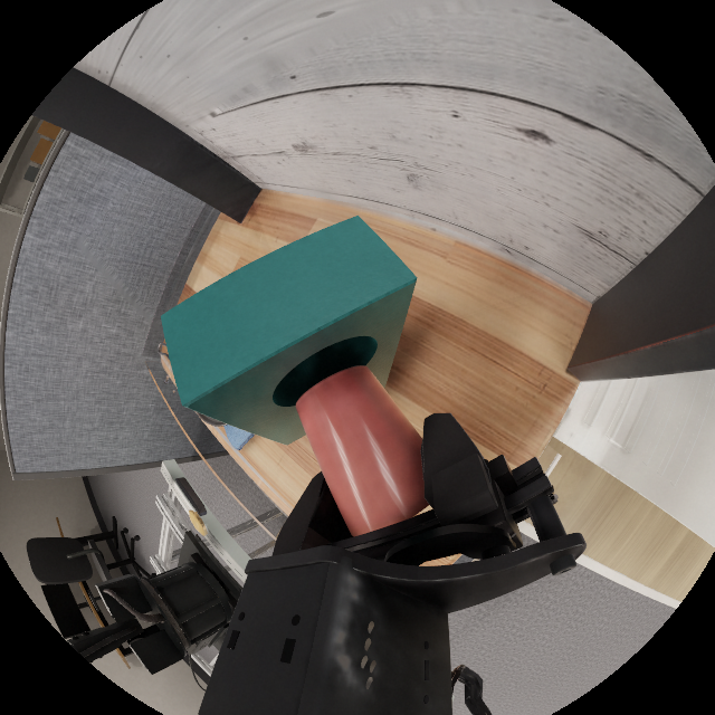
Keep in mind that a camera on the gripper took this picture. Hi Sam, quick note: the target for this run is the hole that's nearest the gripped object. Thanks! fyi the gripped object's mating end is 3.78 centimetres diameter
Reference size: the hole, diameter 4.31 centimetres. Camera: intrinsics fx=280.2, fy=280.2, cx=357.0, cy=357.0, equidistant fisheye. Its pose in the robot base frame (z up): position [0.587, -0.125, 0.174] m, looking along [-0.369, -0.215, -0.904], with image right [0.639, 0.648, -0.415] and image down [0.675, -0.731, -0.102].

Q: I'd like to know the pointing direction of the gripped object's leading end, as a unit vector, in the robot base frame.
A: [-0.98, 0.21, 0.01]
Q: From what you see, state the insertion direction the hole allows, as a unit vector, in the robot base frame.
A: [-0.99, 0.17, 0.00]
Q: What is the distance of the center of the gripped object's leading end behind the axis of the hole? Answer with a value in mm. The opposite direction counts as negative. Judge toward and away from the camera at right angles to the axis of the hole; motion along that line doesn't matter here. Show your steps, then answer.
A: Leading end at (332, 388), hole at (327, 374)
Gap along the axis ≈ 2.3 mm
Pushed straight in, it lands at (329, 383)
Its miss has a component of 8.6 px away from the viewer
Scale that way ≈ 0.83 px/mm
Offset = 8.6 / 0.83 = 10.4 mm
Answer: 10.4
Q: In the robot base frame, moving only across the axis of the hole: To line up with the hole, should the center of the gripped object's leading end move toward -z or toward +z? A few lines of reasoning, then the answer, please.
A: Move to the right ≈ 0.9 mm, along [0.16, 0.89, -0.42]
Move away from the viewer ≈ -10.3 mm, along [-0.07, -0.41, -0.91]
z: 0.9 × -0.42 + -10.3 × -0.91 = 9.0 mm
Answer: +z
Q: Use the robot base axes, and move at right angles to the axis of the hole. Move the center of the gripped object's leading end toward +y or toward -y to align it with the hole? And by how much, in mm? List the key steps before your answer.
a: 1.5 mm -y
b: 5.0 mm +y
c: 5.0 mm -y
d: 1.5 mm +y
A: Move to the right ≈ 0.9 mm, along [0.16, 0.89, -0.42]
Move away from the viewer ≈ -10.3 mm, along [-0.07, -0.41, -0.91]
y: 0.9 × 0.89 + -10.3 × -0.41 = 5.0 mm
Answer: b
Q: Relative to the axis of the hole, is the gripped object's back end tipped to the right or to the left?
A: Left
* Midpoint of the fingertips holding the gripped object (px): (389, 455)
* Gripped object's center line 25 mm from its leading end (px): (364, 443)
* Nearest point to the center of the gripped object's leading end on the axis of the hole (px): (330, 379)
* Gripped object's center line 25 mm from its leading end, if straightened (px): (365, 442)
